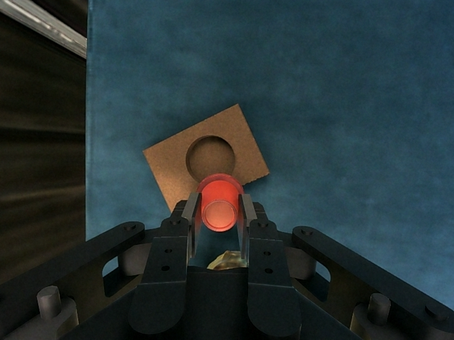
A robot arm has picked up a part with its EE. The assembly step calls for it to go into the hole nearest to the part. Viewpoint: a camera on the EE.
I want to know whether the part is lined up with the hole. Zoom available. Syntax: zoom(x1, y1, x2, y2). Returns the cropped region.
zoom(110, 60, 330, 280)
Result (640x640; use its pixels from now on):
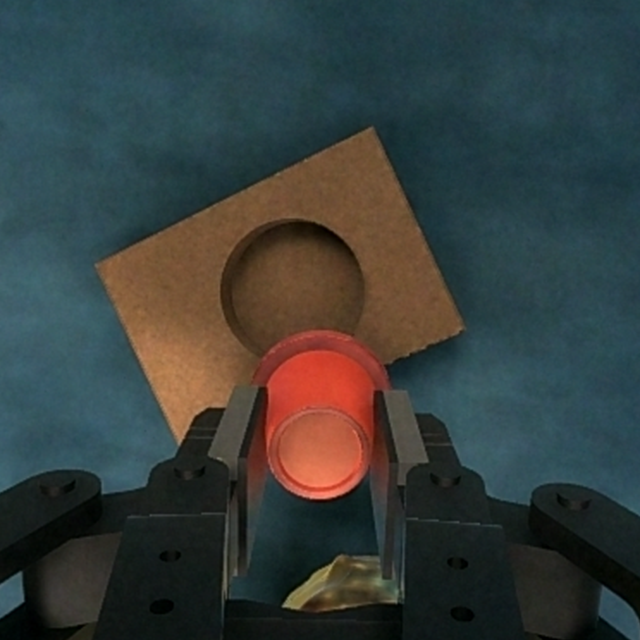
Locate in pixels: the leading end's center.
(320, 397)
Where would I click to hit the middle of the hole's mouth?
(291, 292)
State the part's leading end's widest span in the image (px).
142 px
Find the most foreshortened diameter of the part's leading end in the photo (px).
132 px
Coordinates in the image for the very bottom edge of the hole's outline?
(292, 366)
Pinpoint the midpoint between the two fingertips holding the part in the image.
(319, 443)
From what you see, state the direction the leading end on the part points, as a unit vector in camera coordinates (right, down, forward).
[-0.02, -0.25, 0.97]
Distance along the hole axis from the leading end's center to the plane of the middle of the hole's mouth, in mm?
Can't tell exactly when looking along the axis: roughly 1 to 20 mm. A look from the side would settle it.
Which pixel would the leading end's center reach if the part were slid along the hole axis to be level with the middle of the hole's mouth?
(324, 393)
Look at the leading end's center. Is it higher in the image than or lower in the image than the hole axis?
Lower
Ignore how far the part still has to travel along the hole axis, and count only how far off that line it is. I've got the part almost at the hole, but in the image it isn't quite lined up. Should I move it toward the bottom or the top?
top
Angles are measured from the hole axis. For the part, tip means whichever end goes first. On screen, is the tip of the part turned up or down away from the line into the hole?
up
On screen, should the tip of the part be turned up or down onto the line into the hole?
down
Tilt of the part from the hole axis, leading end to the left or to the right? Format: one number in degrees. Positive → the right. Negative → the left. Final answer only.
-8
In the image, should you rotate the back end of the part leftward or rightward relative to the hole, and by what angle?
Leftward, 8°
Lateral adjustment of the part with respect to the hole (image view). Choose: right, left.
Left
